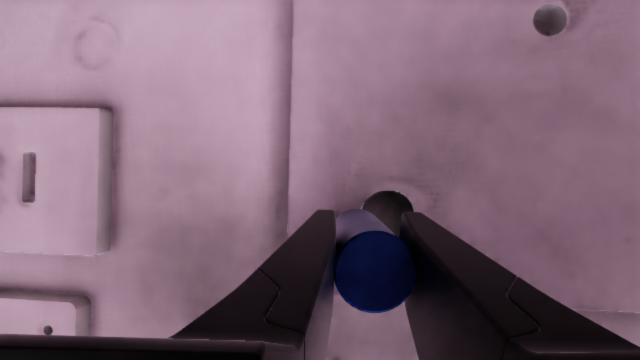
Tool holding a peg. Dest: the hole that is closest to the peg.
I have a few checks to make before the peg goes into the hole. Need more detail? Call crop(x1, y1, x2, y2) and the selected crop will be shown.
crop(270, 170, 460, 360)
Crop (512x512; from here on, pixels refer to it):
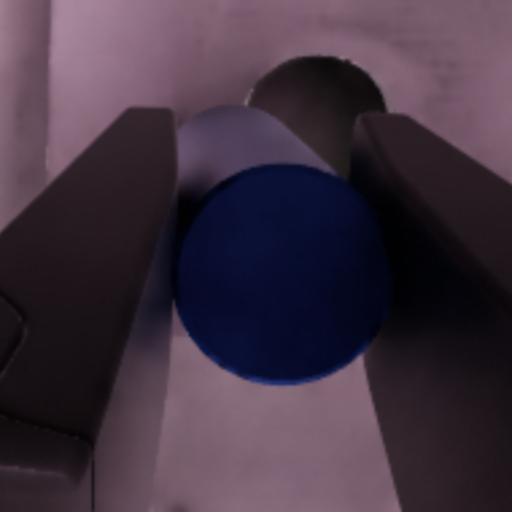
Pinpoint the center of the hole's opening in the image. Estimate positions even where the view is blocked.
(318, 132)
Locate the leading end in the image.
(232, 176)
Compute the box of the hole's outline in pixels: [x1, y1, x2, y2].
[240, 54, 397, 210]
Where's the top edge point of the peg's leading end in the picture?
(233, 104)
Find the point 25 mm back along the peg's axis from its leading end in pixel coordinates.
(252, 215)
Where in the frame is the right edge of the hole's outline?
(397, 133)
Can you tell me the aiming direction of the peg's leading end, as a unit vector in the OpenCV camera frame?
[0.00, -0.03, 1.00]
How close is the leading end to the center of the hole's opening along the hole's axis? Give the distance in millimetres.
Can't tell exactly when looking along the axis: roughly 0 to 12 mm. A look from the side would settle it.
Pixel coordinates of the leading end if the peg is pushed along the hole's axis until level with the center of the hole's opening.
(234, 173)
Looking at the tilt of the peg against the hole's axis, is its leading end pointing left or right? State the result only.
Left
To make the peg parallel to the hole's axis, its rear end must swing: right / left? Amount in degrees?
6.8 deg left
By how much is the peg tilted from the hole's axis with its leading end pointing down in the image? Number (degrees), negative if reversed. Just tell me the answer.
-1.2
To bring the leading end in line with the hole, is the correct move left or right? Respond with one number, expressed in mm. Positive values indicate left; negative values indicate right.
-9.3
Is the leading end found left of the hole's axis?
Yes
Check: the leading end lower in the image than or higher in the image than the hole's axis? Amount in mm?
4.7 mm lower
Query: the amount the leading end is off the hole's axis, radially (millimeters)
10.4
